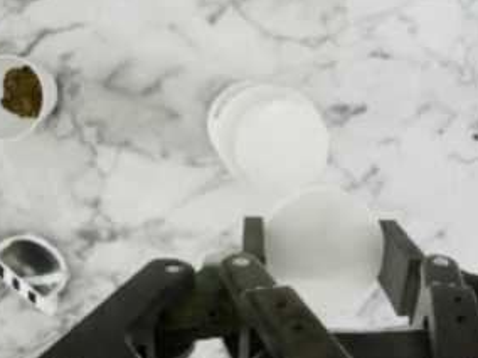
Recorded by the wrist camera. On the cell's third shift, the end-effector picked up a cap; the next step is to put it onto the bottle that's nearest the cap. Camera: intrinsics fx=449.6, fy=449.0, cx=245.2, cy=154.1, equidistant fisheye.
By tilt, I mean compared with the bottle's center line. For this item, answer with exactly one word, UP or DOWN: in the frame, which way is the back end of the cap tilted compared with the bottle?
UP
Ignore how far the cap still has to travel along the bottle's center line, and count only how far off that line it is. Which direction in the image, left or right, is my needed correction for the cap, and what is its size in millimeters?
Left, 4.5 mm
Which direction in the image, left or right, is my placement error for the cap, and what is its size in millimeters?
Right, 4.5 mm
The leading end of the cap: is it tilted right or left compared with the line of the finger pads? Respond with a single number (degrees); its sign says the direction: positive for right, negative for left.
0.2
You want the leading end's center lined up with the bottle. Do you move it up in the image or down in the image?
Up
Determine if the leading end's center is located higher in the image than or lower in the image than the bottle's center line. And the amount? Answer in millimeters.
Lower, 32.1 mm
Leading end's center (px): (317, 245)
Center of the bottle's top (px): (285, 148)
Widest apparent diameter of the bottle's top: 92 px
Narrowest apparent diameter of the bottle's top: 87 px
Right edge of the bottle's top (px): (329, 147)
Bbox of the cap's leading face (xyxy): [256, 185, 375, 301]
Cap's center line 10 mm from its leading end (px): (321, 252)
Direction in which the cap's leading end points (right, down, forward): [-0.01, -0.04, 1.00]
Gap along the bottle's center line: 34.1 mm
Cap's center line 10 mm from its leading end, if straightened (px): (325, 255)
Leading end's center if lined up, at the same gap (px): (309, 165)
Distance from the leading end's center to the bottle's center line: 32.4 mm
